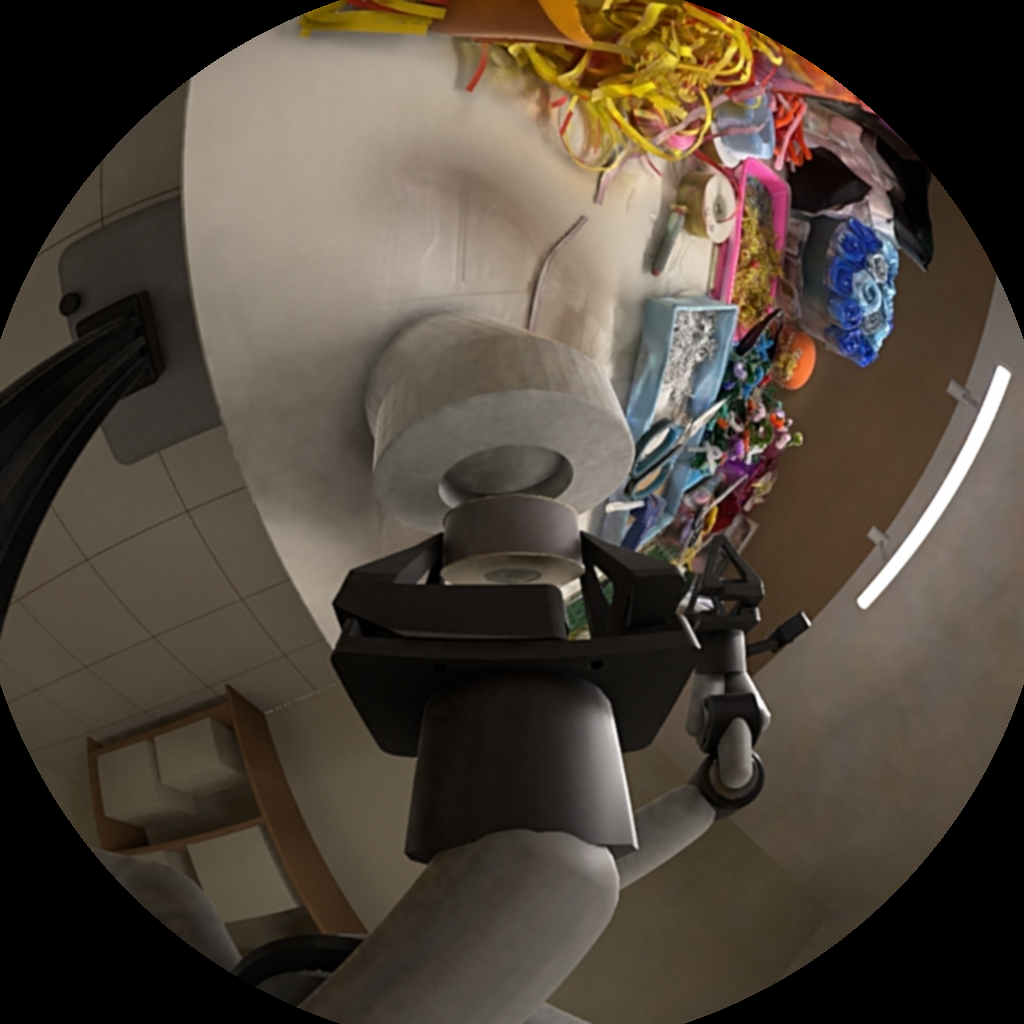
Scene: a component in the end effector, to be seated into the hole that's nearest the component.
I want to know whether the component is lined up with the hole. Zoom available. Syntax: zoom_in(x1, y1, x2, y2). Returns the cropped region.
zoom_in(370, 370, 630, 630)
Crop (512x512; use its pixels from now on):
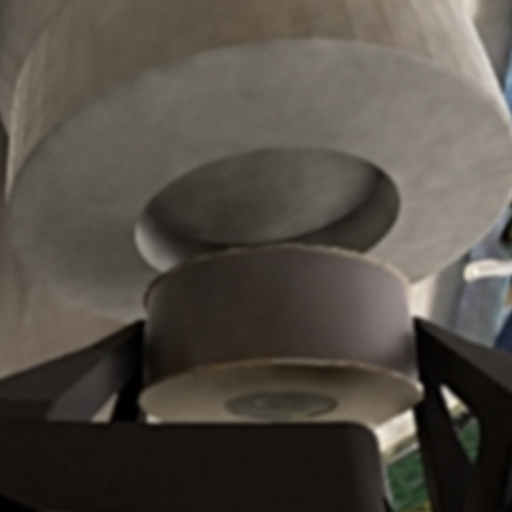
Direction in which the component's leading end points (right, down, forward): [-0.02, -0.91, 0.41]
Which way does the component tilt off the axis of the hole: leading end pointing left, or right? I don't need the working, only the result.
Right
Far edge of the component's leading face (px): (285, 348)
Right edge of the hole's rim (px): (400, 208)
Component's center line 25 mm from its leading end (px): (280, 400)
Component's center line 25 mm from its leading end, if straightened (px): (292, 398)
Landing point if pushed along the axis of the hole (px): (267, 236)
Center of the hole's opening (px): (269, 228)
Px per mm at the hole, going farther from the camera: 1.9
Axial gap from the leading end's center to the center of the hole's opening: 20.7 mm
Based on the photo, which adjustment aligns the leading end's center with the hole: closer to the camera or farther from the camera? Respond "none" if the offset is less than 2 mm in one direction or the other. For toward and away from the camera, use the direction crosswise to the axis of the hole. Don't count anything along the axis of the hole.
Closer
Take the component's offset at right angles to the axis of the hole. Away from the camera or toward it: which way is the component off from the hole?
away
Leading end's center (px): (278, 305)
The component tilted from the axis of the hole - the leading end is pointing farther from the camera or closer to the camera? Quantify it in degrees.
Closer, 2 deg
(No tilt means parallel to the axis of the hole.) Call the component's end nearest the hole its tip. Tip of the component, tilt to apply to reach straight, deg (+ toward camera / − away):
-2°
